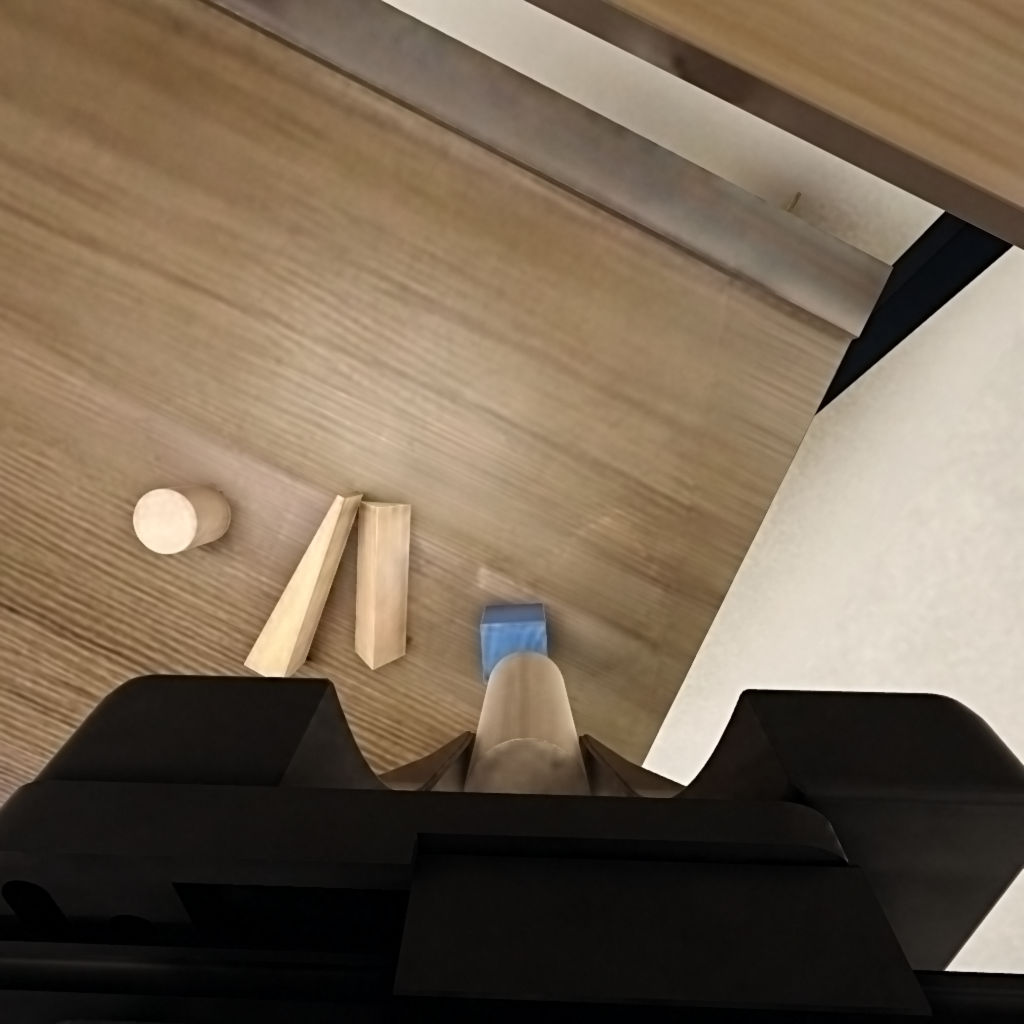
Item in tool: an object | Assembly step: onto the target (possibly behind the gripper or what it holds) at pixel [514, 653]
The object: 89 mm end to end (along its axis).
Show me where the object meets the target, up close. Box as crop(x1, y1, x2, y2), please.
crop(340, 530, 730, 920)
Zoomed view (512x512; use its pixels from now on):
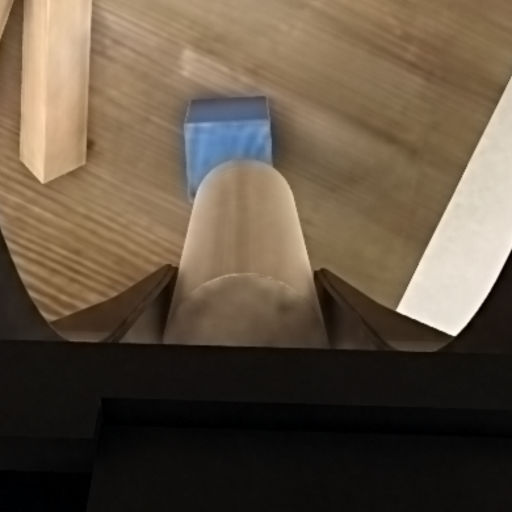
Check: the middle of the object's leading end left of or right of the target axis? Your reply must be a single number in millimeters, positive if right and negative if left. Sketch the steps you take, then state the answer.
Leading end at [244, 208], target at [229, 162]
Gap along the axis ≈ 36.7 mm
Pushed straight on, it lands at [243, 163]
Its miss has a component of 14.6 px right
Scale that way ≈ 2.95 px/mm
Offset = 14.6 / 2.95 = 4.9 mm
So: 4.9
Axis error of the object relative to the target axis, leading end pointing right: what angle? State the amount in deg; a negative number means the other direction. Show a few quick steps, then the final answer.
Leading end at [244, 208]
50 mm back along its center line: [244, 273]
If it were straight, that would be at [245, 301]
The difference has a component of 1.3 px left
At about 4.49 px/mm, that's 1.3 / 4.49 = 0.3 mm
Its tail end leans asin(0.3 / 50) = 0° that way
So: 0
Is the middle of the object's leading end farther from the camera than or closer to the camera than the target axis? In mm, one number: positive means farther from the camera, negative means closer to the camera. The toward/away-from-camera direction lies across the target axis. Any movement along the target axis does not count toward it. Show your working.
Leading end at [244, 208], target at [229, 162]
Gap along the axis ≈ 36.7 mm
Pushed straight on, it lands at [243, 163]
Its miss has a component of 0.8 px farther from the camera
Scale that way ≈ 2.85 px/mm
Offset = 0.8 / 2.85 = 0.3 mm
So: 0.3
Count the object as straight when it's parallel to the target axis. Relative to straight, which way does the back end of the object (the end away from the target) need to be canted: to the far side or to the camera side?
Far side
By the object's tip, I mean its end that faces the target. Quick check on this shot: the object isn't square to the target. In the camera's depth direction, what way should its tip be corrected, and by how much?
Toward the camera, 7°
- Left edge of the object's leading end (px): [194, 207]
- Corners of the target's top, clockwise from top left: [183, 122], [270, 118], [274, 201], [188, 204]
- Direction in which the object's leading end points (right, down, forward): [0.02, 0.02, 1.00]
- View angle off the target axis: 20 deg
